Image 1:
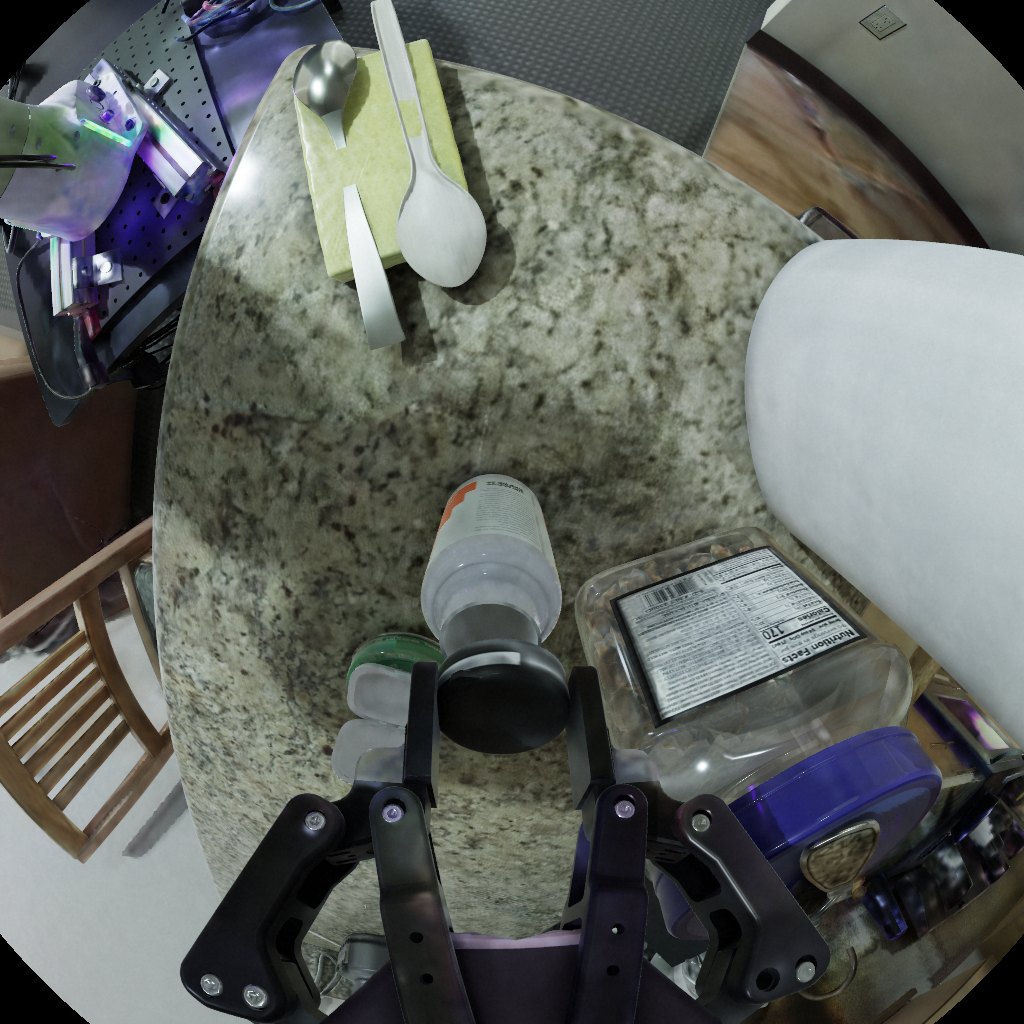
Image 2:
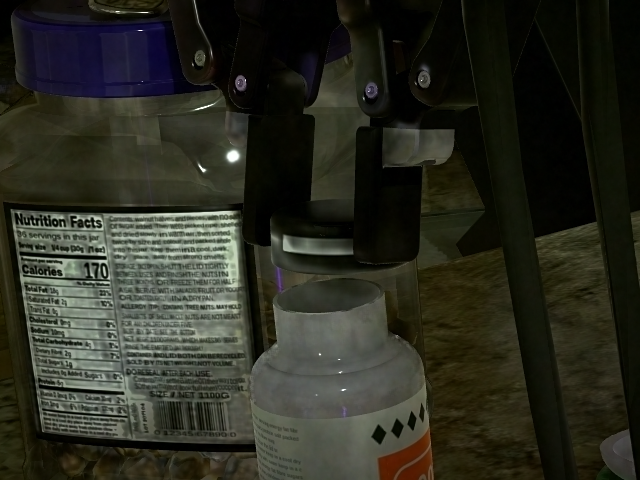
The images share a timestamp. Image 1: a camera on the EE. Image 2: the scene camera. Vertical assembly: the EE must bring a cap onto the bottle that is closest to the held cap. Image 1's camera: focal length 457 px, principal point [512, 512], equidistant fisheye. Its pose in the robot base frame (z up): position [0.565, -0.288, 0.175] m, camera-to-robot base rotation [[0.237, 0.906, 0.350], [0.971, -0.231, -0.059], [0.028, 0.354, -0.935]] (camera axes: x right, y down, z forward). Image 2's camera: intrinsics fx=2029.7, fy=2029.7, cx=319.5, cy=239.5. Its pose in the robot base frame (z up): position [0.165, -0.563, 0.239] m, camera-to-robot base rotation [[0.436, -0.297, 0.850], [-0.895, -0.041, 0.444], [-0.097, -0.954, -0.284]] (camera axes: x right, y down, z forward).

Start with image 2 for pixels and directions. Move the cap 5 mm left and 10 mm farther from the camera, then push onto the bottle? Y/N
No. That move goes the wrong way. Swing the cap's tail end 4° left and 5° closer to the camera, pivoting on its leading end. Move the cap 5 mm left and 10 mm closer to the camera. Then guide it straight on.
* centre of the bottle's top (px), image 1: [490, 643]
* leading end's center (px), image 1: [501, 684]
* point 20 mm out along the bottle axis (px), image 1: [489, 687]
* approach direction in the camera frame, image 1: [-0.03, -0.35, 0.93]
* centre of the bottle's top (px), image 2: [328, 295]
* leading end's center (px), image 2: [341, 260]
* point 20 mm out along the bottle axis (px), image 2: [321, 228]
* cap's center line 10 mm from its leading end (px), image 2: [340, 226]
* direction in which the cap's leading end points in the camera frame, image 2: [0.03, 0.98, 0.20]
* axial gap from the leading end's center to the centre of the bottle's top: 7 mm
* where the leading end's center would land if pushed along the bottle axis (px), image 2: [343, 283]
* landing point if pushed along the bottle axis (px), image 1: [501, 669]
